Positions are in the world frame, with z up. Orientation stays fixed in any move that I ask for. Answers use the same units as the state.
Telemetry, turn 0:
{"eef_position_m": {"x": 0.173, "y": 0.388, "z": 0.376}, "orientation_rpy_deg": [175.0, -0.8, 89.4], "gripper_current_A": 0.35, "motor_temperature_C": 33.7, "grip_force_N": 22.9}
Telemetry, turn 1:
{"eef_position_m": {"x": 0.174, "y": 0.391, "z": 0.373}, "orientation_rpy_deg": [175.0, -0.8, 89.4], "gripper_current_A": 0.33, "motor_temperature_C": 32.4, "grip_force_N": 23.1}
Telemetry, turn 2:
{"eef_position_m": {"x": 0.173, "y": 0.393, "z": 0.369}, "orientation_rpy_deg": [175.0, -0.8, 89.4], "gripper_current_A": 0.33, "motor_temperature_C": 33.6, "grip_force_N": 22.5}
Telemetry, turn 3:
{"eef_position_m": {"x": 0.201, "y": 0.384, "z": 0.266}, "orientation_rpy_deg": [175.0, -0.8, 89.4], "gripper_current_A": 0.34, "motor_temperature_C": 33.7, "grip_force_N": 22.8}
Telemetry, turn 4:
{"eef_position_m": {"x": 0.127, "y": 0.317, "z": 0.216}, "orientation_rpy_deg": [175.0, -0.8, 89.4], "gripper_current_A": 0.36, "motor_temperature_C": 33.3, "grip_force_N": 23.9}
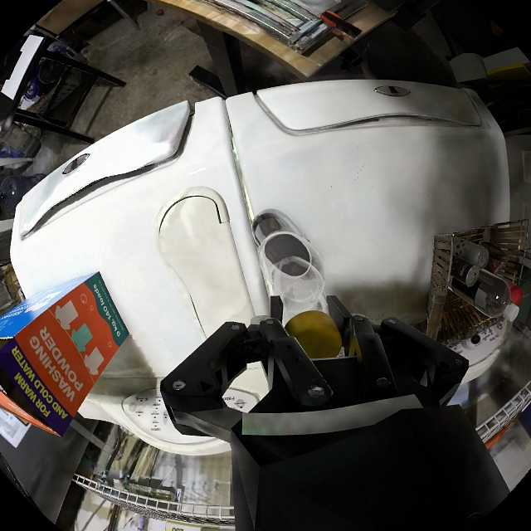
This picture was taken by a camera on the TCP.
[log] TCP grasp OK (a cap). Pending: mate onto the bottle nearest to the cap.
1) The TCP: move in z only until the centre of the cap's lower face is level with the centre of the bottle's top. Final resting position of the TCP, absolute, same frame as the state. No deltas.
{"x": 0.127, "y": 0.317, "z": 0.211}
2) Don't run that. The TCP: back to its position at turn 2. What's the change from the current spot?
{"x": 0.046, "y": 0.076, "z": 0.153}
